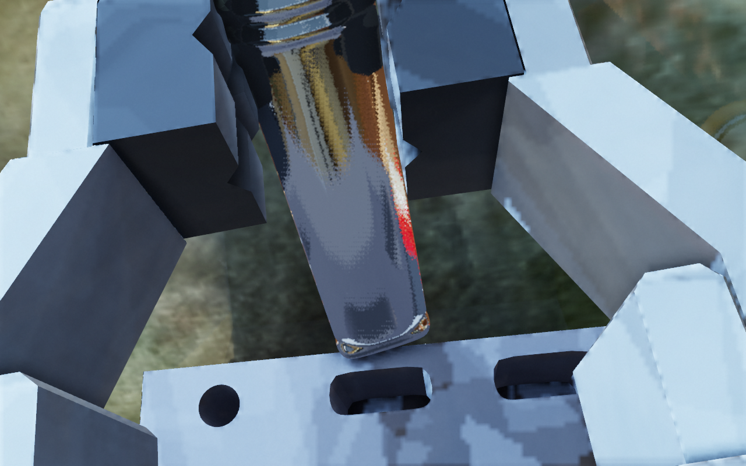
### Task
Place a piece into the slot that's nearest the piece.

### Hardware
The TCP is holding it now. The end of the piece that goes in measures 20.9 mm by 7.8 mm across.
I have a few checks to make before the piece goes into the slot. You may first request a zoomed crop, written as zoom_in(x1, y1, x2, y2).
zoom_in(210, 176, 500, 466)
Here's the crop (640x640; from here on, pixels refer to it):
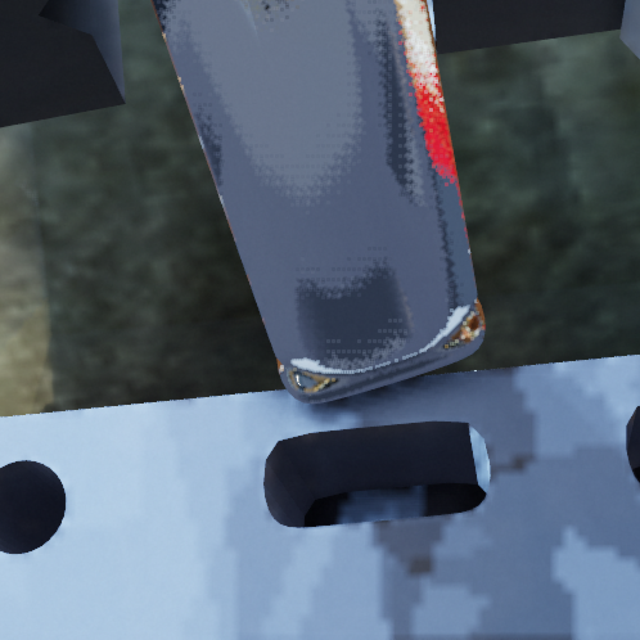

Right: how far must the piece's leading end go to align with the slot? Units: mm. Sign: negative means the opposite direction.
-5

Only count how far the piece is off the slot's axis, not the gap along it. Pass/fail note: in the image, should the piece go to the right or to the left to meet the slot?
To the left

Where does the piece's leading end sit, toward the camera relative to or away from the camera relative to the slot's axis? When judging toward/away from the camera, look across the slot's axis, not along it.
away

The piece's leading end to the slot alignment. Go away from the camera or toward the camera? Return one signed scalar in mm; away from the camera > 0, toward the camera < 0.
-11

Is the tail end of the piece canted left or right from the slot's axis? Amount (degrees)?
right, 1°

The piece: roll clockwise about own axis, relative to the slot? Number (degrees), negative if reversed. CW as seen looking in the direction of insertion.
-12

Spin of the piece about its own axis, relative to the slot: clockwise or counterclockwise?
counterclockwise
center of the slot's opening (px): (375, 473)
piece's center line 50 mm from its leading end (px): (330, 143)
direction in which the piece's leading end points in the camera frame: [0.09, 0.43, 0.90]

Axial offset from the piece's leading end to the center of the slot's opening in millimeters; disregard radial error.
Hard to tell from nearly end-on: about 0 to 14 mm. A side view would help.
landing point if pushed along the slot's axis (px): (386, 356)
